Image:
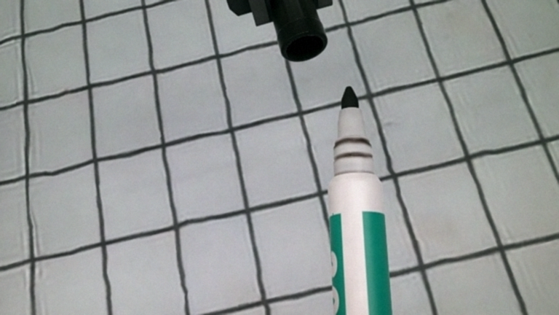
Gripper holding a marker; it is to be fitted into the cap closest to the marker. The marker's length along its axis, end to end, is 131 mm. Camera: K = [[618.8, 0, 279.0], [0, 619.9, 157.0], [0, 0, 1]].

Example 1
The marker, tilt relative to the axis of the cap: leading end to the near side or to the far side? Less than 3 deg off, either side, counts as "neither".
Near side

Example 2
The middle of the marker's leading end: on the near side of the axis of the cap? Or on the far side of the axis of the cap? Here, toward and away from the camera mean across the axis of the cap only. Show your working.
Leading end at (348,86), cap at (304,48)
Gap along the axis ≈ 21.3 mm
Pushed straight in, it lands at (330,32)
Its miss has a component of 6.0 px to the near side
Scale that way ≈ 1.74 px/mm
Offset = 6.0 / 1.74 = 3.4 mm
Final answer: Near side

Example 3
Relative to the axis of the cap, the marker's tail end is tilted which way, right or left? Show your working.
Leading end at (348,86)
50 mm back along its center line: (358,248)
If it were straight, that would be at (400,236)
The difference has a component of 43.7 px left
At about 3.57 px/mm, that's 43.7 / 3.57 = 12.2 mm
Its tail end leans asin(12.2 / 50) = 14° that way, so its leading end points right
Final answer: Left

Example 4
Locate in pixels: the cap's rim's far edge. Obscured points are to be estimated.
(308,58)

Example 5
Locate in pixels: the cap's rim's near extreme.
(300,37)

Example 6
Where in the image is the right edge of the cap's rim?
(323,41)

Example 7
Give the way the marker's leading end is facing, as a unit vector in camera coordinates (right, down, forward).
[-0.03, -0.96, 0.28]
